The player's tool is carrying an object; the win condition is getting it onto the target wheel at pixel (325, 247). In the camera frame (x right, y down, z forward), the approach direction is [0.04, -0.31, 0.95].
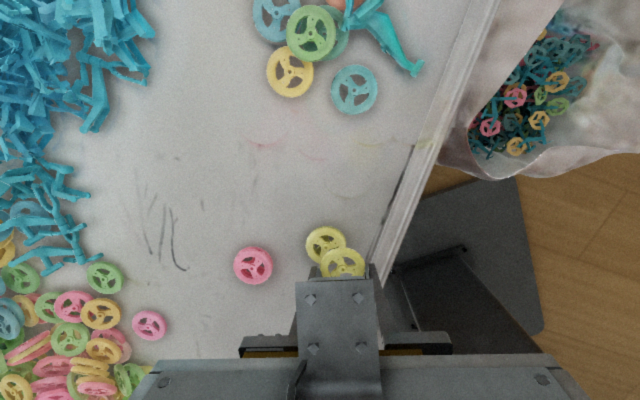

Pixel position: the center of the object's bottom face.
(342, 265)

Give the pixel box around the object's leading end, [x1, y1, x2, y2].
[320, 246, 364, 283]

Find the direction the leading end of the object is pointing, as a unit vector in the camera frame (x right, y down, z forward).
[0.03, -0.39, 0.92]

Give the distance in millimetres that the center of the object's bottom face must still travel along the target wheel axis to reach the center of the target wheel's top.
21 mm

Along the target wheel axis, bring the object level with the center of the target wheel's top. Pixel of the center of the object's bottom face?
(341, 250)

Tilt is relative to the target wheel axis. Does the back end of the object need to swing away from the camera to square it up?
No

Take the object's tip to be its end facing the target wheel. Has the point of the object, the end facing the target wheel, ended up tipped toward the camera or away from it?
Toward the camera

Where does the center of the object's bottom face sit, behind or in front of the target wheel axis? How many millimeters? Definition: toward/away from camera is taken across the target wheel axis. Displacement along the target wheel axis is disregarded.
3 mm behind

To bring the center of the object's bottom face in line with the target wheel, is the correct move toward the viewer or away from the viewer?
Toward

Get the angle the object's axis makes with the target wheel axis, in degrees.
5
